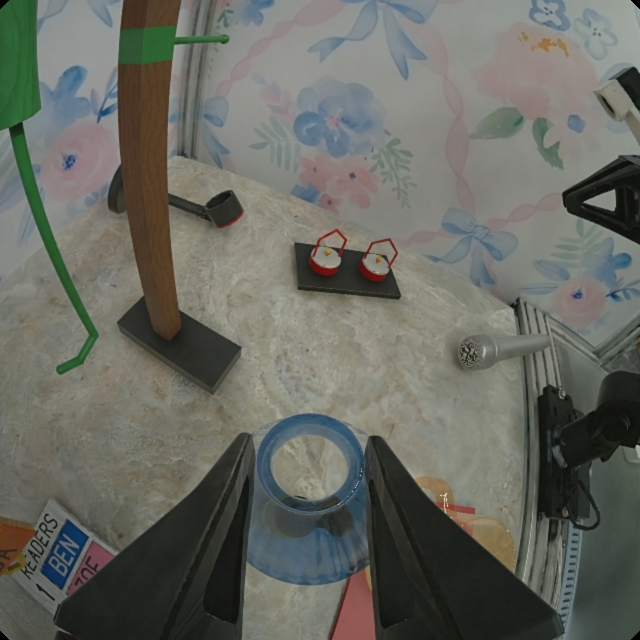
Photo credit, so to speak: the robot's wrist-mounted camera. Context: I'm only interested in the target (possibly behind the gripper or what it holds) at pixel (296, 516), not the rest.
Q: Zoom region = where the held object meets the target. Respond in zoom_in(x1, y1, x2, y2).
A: zoom_in(130, 270, 500, 640)
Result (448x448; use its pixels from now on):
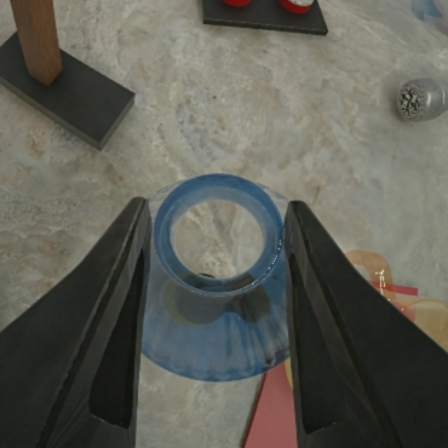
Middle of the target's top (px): [201, 298]
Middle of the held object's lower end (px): [217, 275]
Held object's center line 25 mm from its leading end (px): [217, 266]
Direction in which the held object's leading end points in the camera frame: [-0.03, 0.65, 0.76]
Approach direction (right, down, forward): [-0.27, 0.58, 0.77]
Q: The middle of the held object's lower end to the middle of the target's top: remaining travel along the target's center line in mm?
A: Can't tell exactly from nearly end-on: about 25 to 47 mm. A look from the side would help.
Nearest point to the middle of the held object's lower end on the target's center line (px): [221, 298]
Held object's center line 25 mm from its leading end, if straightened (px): [233, 270]
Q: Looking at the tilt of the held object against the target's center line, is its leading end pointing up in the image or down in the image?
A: Down
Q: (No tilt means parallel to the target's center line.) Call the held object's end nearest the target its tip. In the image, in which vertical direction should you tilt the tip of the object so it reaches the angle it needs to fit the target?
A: Up
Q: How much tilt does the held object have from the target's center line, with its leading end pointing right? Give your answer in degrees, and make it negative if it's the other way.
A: 14
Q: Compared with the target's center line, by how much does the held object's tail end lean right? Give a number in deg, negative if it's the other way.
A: -14
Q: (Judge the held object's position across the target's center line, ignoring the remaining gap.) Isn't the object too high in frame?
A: Yes
